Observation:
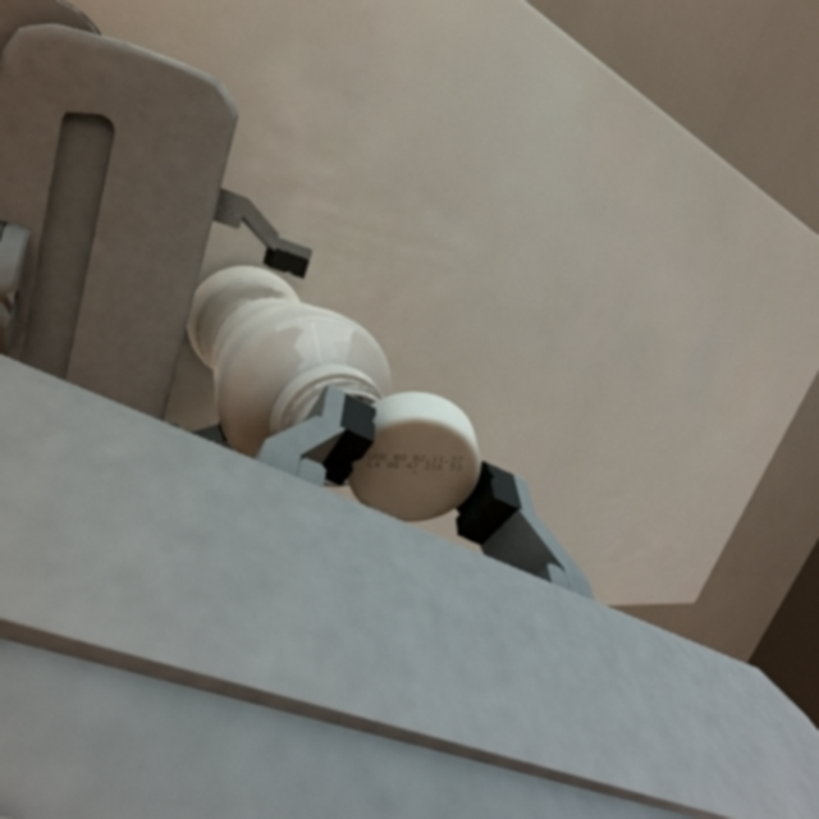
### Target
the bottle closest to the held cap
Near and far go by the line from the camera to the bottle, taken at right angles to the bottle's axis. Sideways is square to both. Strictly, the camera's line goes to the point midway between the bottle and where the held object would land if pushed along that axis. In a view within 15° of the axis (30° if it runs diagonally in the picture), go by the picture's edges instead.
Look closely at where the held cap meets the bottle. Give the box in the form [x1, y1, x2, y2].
[240, 300, 510, 570]
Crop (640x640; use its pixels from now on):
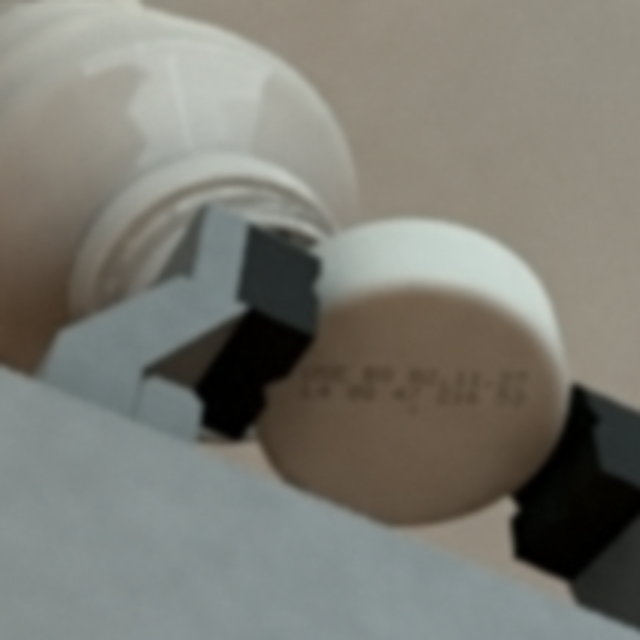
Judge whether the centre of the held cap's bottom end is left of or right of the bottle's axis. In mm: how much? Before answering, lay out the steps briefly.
Leading end at [404, 350], bottle at [250, 336]
Gap along the axis ≈ 16.1 mm
Pushed straight on, it lands at [353, 302]
Its miss has a component of 97.9 px right
Scale that way ≈ 7.42 px/mm
Offset = 97.9 / 7.42 = 13.2 mm
Answer: right, 13.2 mm
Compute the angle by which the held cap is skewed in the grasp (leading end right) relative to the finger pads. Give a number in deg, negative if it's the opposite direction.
0
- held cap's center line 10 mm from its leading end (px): [409, 398]
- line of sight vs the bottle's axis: 32°
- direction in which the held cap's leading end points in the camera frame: [-0.06, -0.52, 0.86]
